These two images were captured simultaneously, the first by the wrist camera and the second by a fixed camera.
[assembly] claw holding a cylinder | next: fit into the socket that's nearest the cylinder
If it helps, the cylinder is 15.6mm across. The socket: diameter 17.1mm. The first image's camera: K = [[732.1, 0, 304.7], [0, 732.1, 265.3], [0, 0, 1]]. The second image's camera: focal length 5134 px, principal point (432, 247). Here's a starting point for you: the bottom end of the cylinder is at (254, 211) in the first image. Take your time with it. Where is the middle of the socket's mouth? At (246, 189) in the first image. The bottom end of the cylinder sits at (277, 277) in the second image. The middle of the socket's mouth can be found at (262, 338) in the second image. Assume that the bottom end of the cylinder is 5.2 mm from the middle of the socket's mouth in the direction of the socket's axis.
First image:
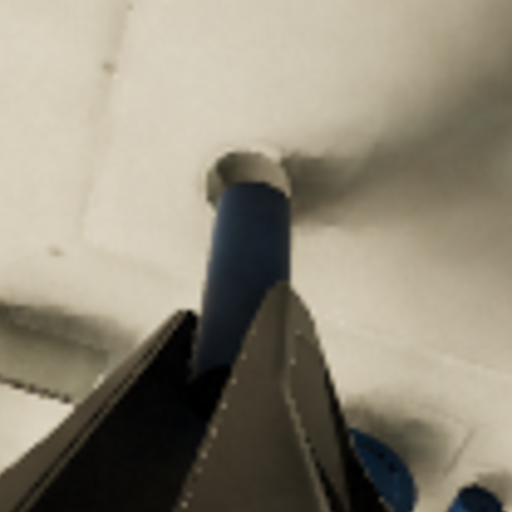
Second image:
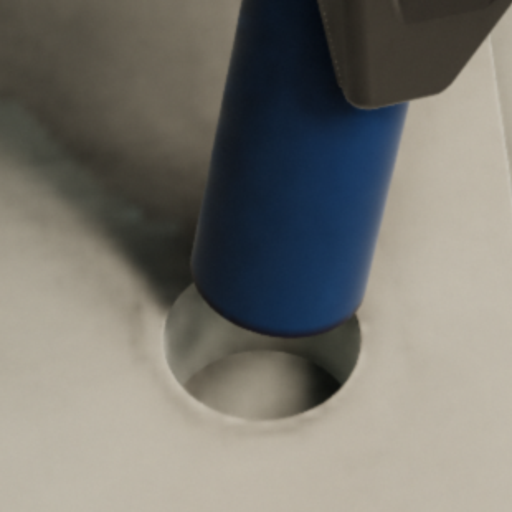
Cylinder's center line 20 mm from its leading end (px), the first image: (248, 276)
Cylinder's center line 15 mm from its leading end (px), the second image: (303, 155)
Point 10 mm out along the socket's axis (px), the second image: (261, 270)
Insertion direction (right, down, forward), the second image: [-0.02, 0.60, 0.80]
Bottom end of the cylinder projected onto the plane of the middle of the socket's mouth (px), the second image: (277, 312)
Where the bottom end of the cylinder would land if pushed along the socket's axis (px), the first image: (257, 200)
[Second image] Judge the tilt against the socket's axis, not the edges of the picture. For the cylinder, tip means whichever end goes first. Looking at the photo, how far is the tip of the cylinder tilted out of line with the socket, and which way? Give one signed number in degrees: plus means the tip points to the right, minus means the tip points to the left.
-9°
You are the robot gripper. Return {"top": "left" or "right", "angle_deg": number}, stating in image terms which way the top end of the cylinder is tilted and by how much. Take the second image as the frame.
{"top": "right", "angle_deg": 9}
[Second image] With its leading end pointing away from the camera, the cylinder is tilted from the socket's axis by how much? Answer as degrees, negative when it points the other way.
-8
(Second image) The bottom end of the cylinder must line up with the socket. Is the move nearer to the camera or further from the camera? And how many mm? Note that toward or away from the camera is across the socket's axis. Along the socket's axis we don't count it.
2.8 mm nearer
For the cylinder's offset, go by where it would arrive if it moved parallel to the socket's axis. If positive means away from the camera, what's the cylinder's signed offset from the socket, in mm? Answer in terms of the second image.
+2.8 mm
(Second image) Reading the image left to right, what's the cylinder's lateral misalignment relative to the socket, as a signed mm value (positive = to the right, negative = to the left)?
+1.4 mm
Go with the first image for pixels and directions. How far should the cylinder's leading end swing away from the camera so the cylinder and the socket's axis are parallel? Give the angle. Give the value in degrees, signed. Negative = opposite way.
9
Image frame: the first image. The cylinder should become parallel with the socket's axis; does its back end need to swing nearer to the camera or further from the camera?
Nearer
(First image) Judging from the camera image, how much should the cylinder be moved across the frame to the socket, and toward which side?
2.7 mm toward the left
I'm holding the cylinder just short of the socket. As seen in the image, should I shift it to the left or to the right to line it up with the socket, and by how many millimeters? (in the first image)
To the left, 2.7 mm
